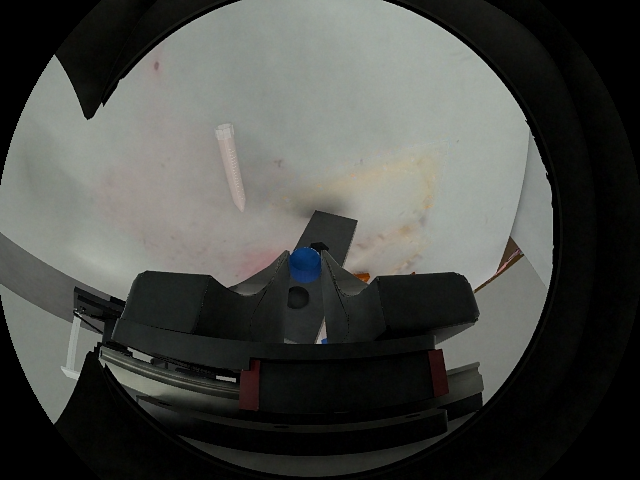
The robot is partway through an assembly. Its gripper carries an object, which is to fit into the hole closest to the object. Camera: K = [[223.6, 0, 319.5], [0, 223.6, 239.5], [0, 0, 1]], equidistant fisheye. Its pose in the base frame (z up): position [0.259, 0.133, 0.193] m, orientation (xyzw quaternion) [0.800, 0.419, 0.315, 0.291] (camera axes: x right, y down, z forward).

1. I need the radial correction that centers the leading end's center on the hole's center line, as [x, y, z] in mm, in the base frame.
[-4.4, -8.1, -8.8]
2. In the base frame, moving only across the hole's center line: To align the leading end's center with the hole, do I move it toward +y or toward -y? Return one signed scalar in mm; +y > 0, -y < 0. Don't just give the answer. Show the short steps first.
Move to the right ≈ -10.0 mm, along [0.47, 0.88, 0.10]
Move further from the camera ≈ 7.9 mm, along [0.04, 0.08, -1.00]
y: -10.0 × 0.88 + 7.9 × 0.08 = -8.2 mm
=> -8.2
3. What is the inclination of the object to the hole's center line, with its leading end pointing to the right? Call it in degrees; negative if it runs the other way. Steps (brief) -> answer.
Leading end at (305, 269)
10 mm back along its center line: (304, 260)
If it were straight, that would be at (304, 260)
The difference has a component of 0.1 px to the right
At about 1.54 px/mm, that's 0.1 / 1.54 = 0.1 mm
Its back end leans asin(0.1 / 10) = 1° that way, so its leading end points to the left
=> -1
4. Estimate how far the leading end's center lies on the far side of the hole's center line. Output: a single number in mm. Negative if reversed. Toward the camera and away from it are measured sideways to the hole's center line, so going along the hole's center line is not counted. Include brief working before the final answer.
Leading end at (305, 269), hole at (296, 297)
Gap along the axis ≈ 56.3 mm
Pushed straight in, it lands at (308, 303)
Its miss has a component of 7.8 px nearer to the camera
Scale that way ≈ 0.99 px/mm
Offset = 7.8 / 0.99 = 7.9 mm
=> -7.9
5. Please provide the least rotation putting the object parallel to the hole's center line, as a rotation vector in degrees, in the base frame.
[0, 0, 0]
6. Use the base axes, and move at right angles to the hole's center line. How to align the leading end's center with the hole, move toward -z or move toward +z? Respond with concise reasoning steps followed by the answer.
Move to the right ≈ -10.0 mm, along [0.47, 0.88, 0.10]
Move further from the camera ≈ 7.9 mm, along [0.04, 0.08, -1.00]
z: -10.0 × 0.1 + 7.9 × -1.0 = -8.9 mm
=> -z
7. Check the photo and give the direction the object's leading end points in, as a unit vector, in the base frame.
[0.88, -0.47, 0.00]
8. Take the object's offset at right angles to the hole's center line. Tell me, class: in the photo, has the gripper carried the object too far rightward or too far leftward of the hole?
It has carried it too far rightward.
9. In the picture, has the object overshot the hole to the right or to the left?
It has overshot to the right.
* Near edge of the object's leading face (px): (307, 282)
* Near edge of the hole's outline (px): (298, 309)
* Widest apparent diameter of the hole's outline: 26 px
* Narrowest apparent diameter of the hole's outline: 23 px
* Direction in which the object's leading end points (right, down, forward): [-0.01, 0.66, 0.75]
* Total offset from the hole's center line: 12.8 mm
